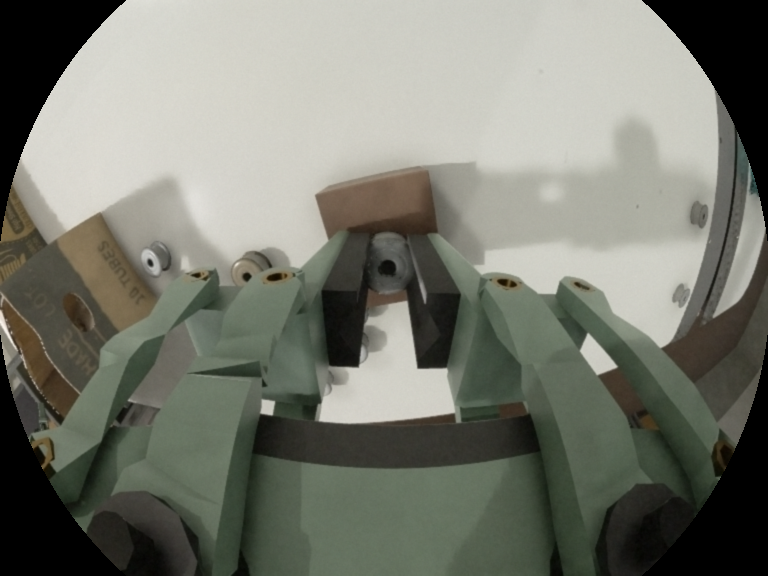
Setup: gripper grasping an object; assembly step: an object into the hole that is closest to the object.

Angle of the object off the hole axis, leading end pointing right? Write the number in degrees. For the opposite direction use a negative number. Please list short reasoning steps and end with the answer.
Leading end at [387, 257]
10 mm back along its center line: [387, 266]
If it were straight, that would be at [387, 268]
The difference has a component of 0.1 px right
At about 2.73 px/mm, that's 0.1 / 2.73 = 0.0 mm
Its tail end leans asin(0.0 / 10) = 0° that way
Answer: 0

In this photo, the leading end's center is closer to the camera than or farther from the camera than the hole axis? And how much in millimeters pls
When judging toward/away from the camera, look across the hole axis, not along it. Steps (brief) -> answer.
Leading end at [387, 257], hole at [387, 259]
Gap along the axis ≈ 1.4 mm
Pushed straight in, it lands at [387, 256]
Its miss has a component of 3.4 px closer to the camera
Scale that way ≈ 2.26 px/mm
Offset = 3.4 / 2.26 = 1.5 mm
Answer: Closer, 1.5 mm
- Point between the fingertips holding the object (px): [387, 261]
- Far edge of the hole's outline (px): [388, 286]
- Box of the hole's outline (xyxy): [357, 231, 417, 286]
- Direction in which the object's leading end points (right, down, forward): [0.00, -0.42, 0.91]
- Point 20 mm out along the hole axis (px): [387, 282]
